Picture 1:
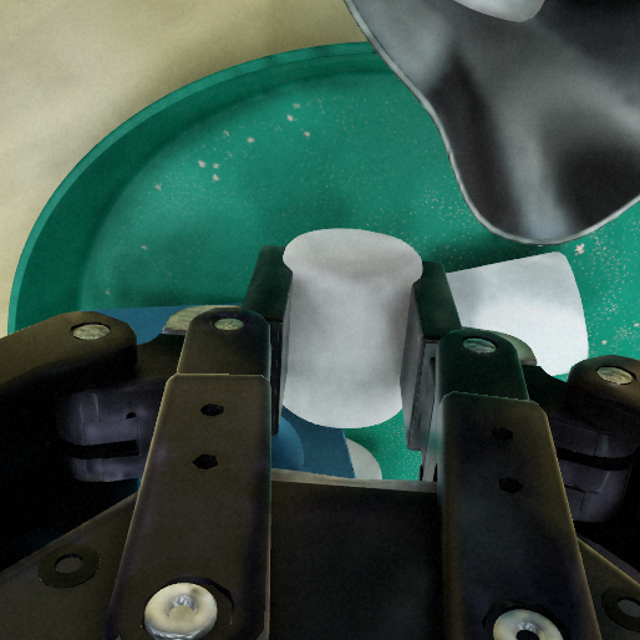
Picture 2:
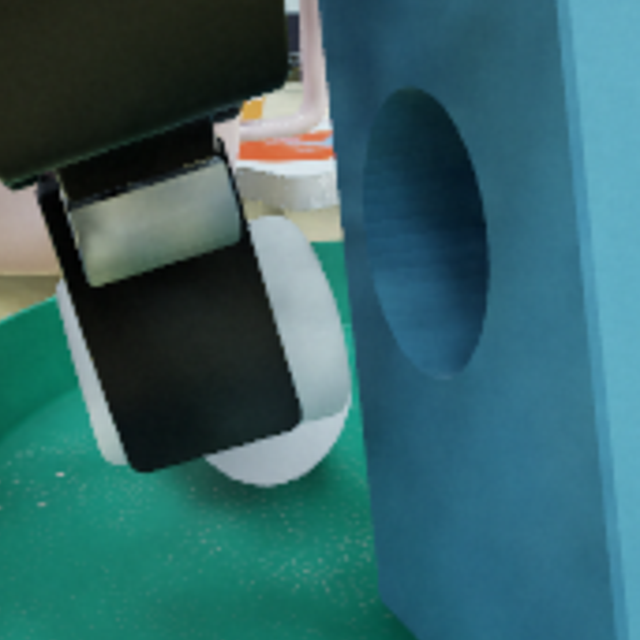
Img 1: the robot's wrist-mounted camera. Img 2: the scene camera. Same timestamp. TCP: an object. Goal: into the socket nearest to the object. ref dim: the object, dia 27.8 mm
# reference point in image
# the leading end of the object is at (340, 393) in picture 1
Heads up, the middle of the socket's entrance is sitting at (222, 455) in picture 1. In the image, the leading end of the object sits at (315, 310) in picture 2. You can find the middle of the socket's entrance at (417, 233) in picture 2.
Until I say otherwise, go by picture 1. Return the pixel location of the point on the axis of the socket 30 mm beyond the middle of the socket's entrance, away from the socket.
(220, 334)
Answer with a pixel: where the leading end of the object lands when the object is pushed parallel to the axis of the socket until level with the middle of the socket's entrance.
(338, 408)
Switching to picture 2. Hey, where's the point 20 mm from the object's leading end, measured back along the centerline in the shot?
(167, 349)
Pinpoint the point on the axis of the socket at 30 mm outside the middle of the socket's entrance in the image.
(136, 266)
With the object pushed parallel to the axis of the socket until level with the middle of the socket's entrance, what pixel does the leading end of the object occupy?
(348, 306)
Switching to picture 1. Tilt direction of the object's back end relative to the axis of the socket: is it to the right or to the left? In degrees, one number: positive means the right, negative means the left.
1
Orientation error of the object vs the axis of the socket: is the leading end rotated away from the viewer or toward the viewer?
Toward
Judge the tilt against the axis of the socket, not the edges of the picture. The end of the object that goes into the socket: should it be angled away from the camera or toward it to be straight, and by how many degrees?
Away from the camera, 9°
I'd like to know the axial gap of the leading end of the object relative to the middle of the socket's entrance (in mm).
4.3
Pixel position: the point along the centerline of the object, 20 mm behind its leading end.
(348, 308)
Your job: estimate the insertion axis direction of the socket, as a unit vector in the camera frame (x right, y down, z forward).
[-0.08, 0.82, 0.56]
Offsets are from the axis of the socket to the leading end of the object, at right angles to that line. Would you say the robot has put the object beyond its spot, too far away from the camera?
Yes
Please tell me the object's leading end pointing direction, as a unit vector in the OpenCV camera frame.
[-0.08, 0.90, 0.42]
